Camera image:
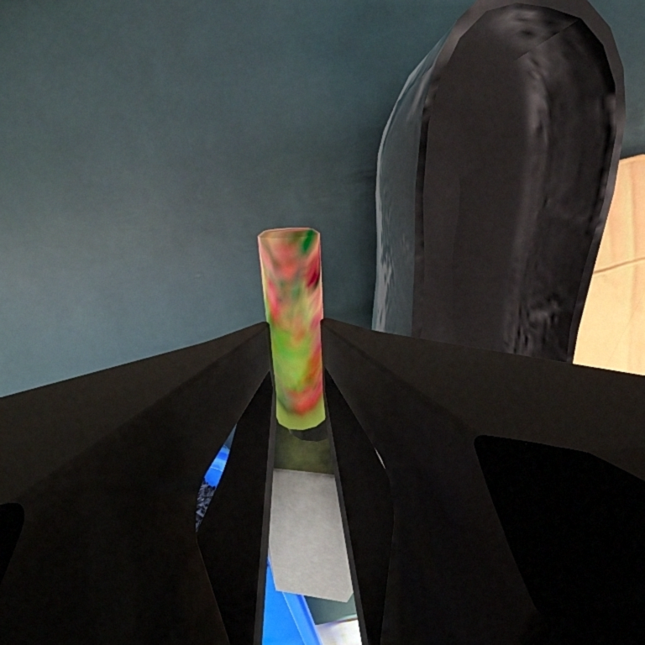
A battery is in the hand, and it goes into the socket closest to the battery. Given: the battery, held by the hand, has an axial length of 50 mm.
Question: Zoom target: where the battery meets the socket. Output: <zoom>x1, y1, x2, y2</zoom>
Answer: <zoom>160, 230, 410, 480</zoom>
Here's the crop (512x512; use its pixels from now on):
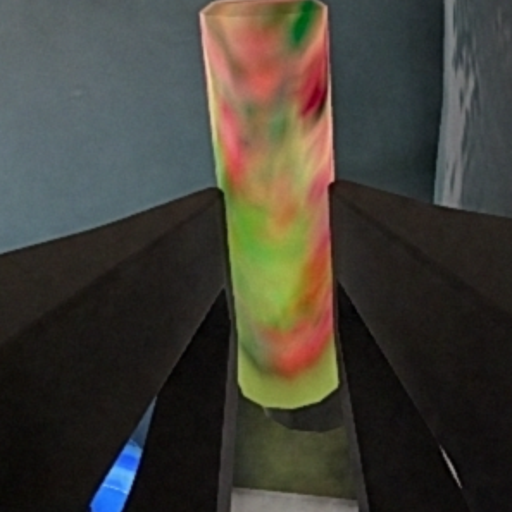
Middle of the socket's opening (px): (317, 390)
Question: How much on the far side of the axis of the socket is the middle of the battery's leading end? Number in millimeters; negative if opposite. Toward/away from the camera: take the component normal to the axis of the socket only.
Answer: -1.8
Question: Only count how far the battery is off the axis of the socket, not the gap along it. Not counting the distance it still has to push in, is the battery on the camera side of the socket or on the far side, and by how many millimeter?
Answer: On the camera side, 1.8 mm.
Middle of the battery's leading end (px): (290, 381)
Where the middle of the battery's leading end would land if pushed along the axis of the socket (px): (291, 400)
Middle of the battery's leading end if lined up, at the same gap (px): (316, 371)
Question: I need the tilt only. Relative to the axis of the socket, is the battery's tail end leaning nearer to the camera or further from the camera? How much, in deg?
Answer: Further, 2.8°
